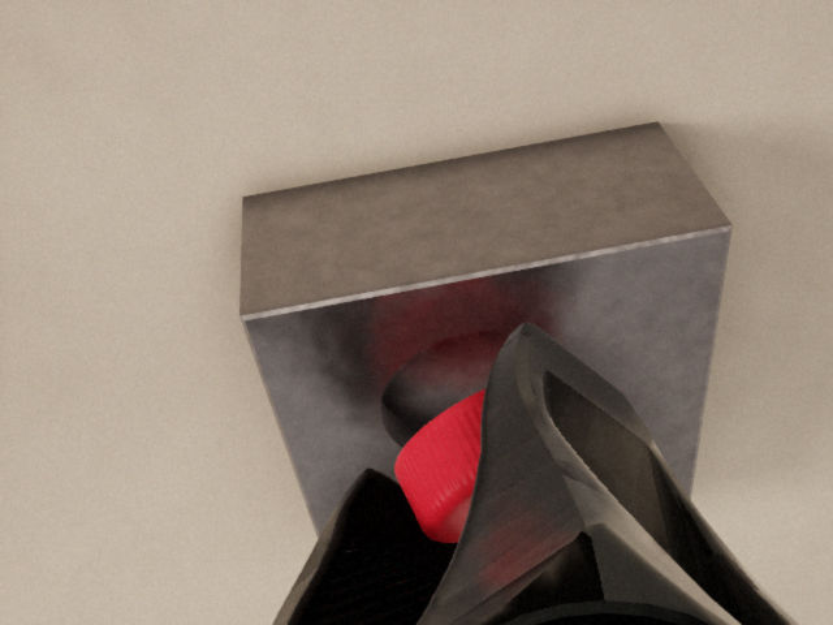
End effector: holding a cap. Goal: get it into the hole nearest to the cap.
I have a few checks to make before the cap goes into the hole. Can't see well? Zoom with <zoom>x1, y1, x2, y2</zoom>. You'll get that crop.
<zoom>340, 220, 670, 550</zoom>
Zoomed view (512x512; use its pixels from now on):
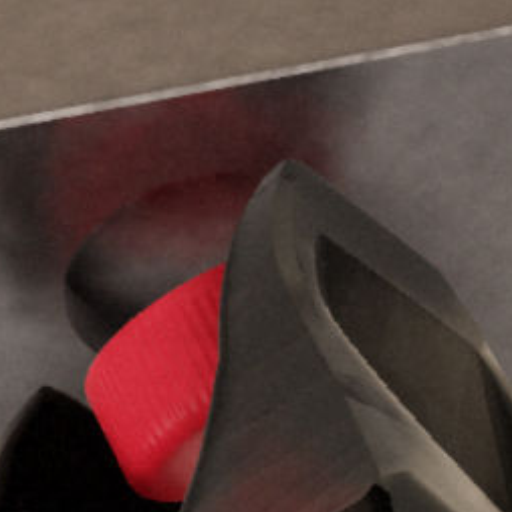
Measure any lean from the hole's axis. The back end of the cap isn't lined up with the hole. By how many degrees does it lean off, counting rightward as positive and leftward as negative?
+13°
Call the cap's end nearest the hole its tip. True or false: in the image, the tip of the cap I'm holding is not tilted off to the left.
False
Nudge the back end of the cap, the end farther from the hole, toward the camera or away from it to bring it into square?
Toward the camera
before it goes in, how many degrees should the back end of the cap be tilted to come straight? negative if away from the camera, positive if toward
+19°
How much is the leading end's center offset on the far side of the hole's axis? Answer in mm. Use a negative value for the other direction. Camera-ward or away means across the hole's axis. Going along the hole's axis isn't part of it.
-1.6
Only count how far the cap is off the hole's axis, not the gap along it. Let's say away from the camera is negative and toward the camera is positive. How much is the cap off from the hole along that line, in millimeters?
+1.6 mm
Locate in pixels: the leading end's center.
(222, 328)
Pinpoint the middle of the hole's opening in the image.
(208, 281)
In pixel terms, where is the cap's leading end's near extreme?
(218, 264)
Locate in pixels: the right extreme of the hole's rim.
(351, 245)
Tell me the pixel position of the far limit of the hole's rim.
(231, 370)
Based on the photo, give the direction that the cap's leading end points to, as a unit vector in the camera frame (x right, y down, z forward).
[-0.41, -0.77, 0.49]
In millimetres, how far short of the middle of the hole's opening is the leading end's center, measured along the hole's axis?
7.8 mm
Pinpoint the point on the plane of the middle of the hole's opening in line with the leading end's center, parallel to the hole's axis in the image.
(207, 271)
